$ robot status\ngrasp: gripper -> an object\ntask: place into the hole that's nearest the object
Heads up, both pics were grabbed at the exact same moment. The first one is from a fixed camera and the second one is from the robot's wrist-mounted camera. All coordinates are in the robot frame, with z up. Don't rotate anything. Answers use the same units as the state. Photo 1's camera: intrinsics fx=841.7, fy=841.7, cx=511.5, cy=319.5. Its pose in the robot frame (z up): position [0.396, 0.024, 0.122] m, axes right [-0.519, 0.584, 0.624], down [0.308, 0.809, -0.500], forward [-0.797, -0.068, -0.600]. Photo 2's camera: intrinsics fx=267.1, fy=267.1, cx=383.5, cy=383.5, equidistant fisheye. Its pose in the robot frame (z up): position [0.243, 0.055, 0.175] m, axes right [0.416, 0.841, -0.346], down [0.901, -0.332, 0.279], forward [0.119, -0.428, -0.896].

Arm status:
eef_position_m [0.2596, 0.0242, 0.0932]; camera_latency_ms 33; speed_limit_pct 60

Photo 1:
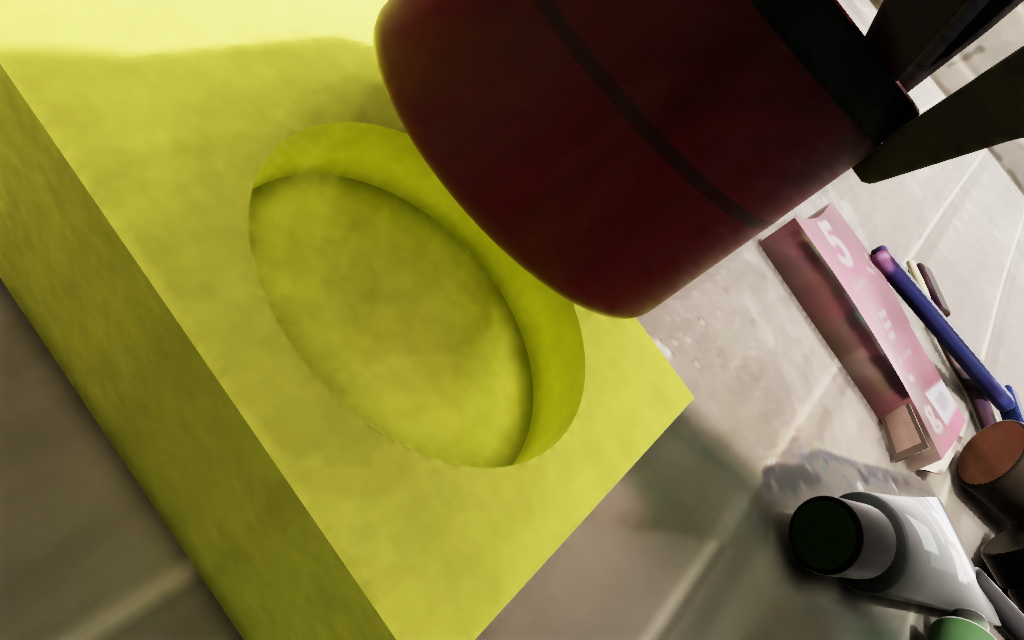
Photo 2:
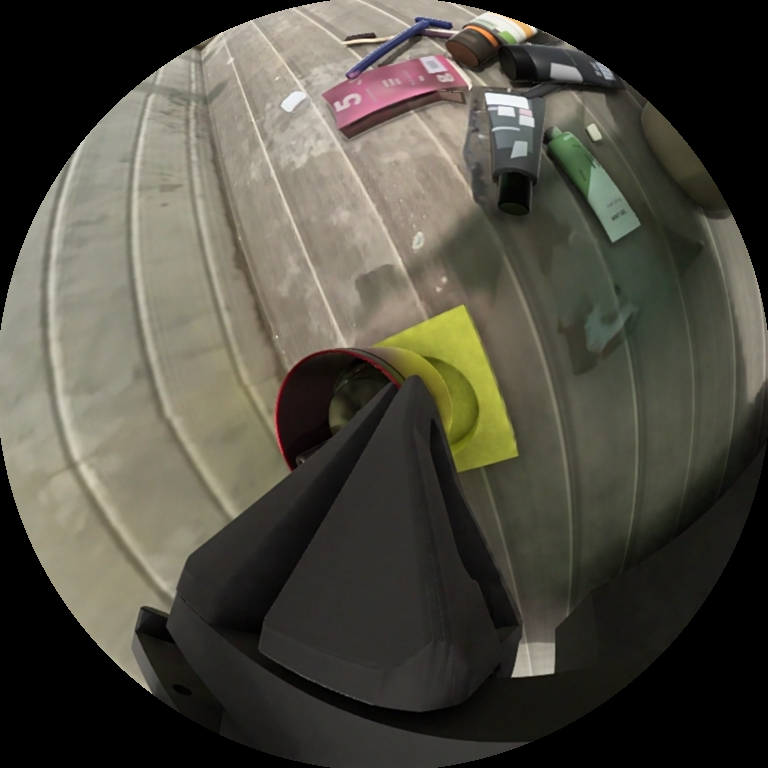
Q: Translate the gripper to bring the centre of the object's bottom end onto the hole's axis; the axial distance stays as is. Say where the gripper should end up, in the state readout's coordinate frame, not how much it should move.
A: [0.2722, 0.0320, 0.0932]
